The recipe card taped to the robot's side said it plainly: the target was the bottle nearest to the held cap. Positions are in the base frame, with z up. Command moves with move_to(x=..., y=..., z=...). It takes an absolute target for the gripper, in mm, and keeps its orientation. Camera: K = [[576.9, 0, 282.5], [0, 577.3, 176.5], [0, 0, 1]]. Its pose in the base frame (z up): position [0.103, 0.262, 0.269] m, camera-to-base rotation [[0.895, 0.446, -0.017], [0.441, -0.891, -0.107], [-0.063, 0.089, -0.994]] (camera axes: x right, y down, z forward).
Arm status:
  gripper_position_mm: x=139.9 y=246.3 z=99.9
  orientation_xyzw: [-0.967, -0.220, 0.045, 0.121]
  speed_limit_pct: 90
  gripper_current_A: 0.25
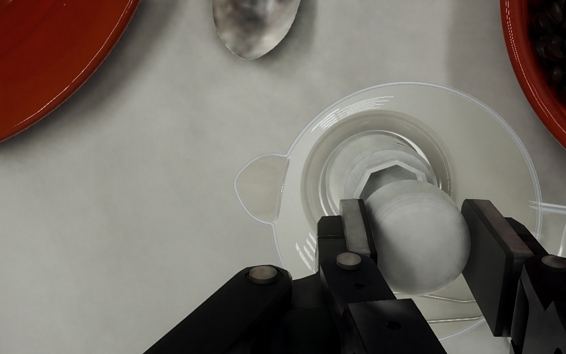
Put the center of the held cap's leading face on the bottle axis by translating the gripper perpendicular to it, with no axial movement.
move_to(x=135.8, y=252.1, z=99.9)
